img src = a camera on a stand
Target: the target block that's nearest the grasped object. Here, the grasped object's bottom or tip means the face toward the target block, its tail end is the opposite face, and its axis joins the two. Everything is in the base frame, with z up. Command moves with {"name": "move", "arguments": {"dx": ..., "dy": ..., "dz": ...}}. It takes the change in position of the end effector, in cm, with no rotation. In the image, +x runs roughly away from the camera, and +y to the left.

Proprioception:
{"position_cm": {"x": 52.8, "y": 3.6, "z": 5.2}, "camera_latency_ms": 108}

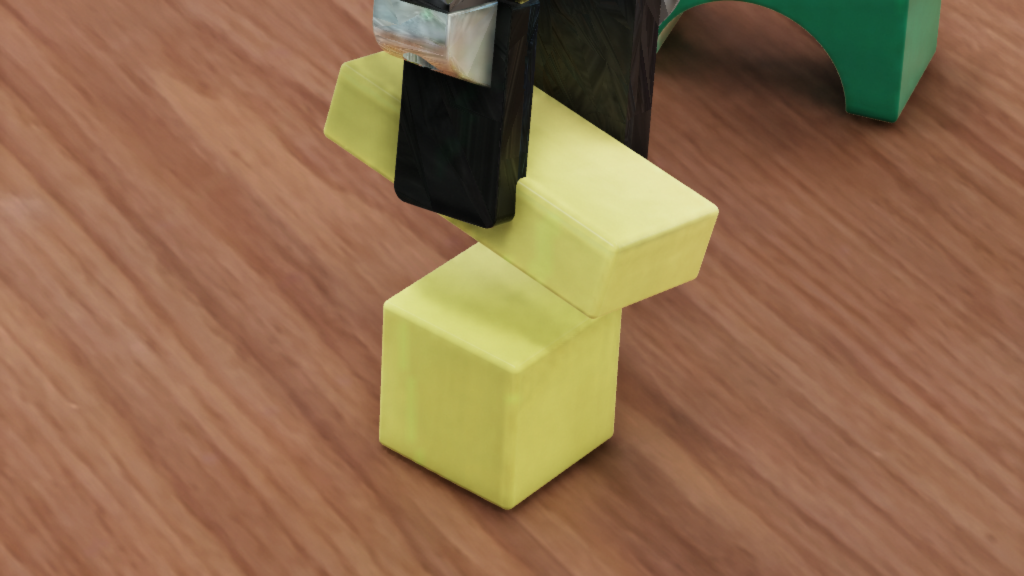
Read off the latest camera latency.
108 ms

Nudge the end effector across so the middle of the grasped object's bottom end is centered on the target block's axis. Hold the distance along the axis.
{"name": "move", "arguments": {"dx": 0.0, "dy": 0.0, "dz": 0.0}}
